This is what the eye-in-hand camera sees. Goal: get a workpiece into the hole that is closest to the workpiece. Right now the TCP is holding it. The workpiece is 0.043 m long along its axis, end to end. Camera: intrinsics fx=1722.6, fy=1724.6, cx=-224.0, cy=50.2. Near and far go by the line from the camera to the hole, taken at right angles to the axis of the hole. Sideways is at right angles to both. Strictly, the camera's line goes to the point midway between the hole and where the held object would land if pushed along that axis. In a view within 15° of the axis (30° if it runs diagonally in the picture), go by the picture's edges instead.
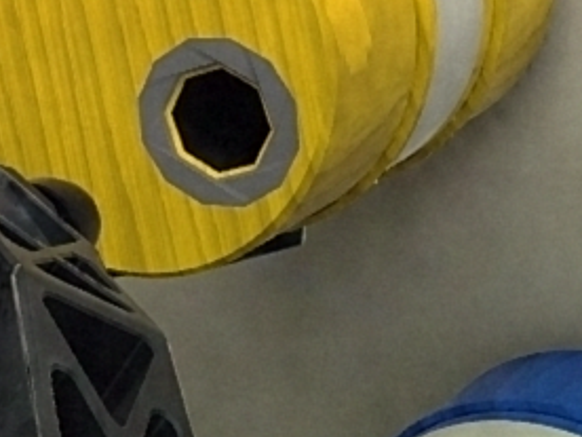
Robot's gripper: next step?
Swing the workpiece's tail end 4 degrees farther from the camera, pivoting on its leading end. Shift the workpiece 3 mm up in the image and 7 mm closer to the camera. Then slide it straight in.
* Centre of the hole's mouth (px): (216, 122)
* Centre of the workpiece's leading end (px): (65, 219)
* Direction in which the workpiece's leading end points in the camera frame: [0.60, -0.15, 0.78]
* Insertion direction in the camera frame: [0.65, -0.18, 0.74]
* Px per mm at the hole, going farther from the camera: 6.9
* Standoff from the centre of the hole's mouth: 30 mm
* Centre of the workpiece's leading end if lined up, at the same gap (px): (98, 178)
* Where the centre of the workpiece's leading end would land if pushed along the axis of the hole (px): (184, 160)
